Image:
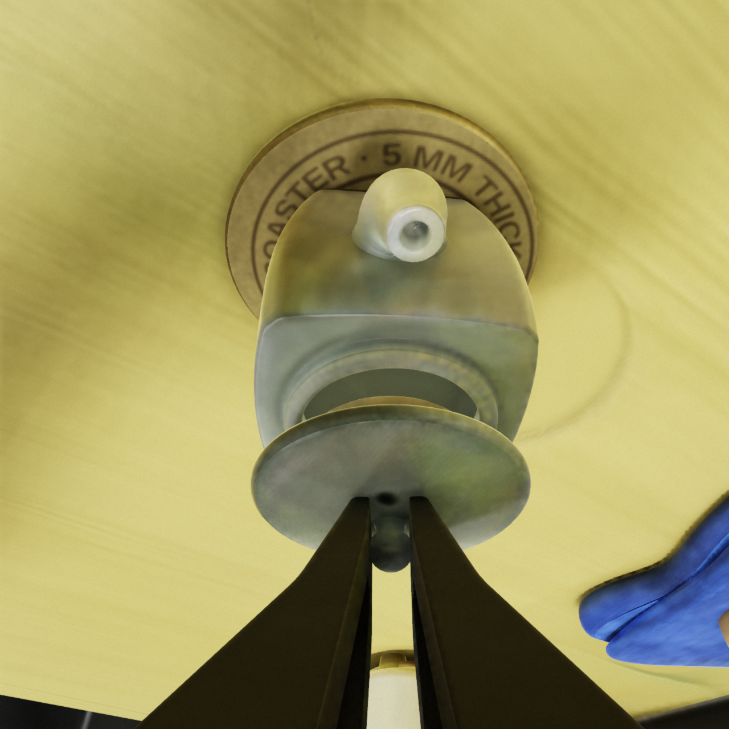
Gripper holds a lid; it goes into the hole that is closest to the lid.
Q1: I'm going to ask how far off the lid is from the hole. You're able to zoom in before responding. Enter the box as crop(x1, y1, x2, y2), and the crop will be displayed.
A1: crop(170, 280, 490, 600)
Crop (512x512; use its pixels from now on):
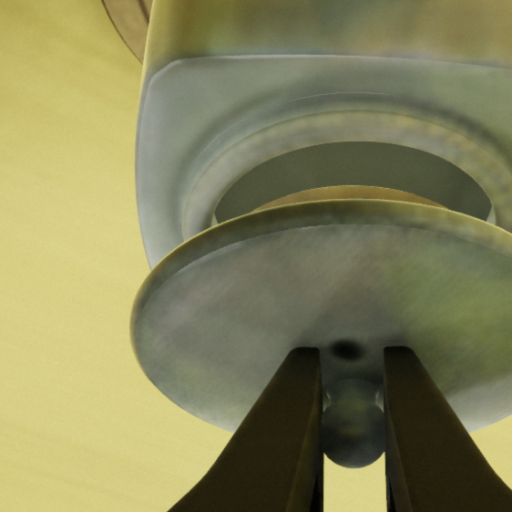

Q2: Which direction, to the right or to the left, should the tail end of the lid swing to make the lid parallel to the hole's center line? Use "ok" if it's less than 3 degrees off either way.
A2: ok

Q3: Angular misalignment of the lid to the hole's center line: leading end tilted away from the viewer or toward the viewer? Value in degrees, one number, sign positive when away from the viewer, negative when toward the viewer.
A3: -2

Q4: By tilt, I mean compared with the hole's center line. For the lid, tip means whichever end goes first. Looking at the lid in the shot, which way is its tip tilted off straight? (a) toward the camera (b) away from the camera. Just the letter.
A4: a

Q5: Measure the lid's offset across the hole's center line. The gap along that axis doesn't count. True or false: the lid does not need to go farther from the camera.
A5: False

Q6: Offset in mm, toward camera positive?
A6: 3.2 mm

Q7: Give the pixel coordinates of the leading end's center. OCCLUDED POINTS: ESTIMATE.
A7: (350, 270)

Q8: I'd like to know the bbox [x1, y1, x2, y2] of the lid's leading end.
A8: [213, 182, 488, 342]

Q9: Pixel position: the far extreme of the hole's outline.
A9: (356, 328)

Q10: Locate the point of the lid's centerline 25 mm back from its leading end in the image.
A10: (353, 449)

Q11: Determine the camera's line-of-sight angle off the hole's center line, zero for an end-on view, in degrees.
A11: 52 degrees

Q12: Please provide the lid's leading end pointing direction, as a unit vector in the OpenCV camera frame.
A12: [0.01, -0.73, 0.68]

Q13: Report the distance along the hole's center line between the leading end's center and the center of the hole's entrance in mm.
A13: 6.7 mm

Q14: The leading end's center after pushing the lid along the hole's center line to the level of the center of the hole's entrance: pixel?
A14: (349, 231)

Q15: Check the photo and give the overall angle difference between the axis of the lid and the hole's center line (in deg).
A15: 2 degrees

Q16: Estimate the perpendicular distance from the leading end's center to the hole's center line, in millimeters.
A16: 3.3 mm
